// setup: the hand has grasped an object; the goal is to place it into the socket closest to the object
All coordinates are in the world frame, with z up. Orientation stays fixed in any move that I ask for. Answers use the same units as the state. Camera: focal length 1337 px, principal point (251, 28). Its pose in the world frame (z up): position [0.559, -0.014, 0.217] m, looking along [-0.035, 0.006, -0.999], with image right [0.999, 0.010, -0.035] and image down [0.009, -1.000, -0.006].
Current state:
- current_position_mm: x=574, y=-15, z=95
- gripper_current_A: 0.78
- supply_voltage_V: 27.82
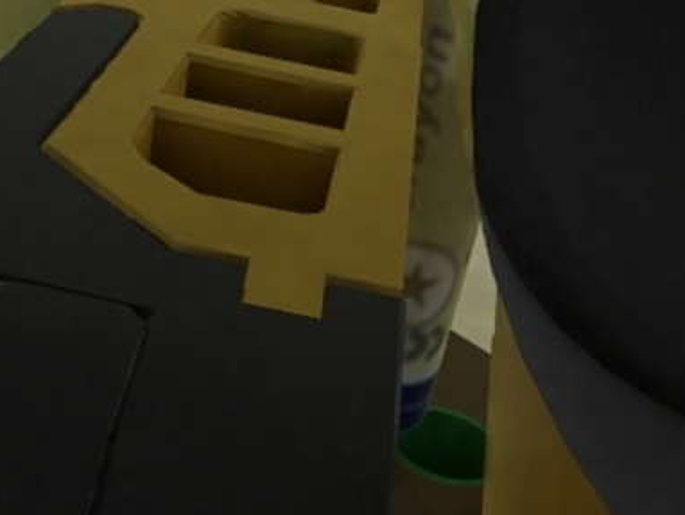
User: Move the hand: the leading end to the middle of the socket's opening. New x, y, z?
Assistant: x=582, y=-20, z=92
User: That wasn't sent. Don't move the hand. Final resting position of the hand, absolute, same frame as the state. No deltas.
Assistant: x=574, y=-15, z=95
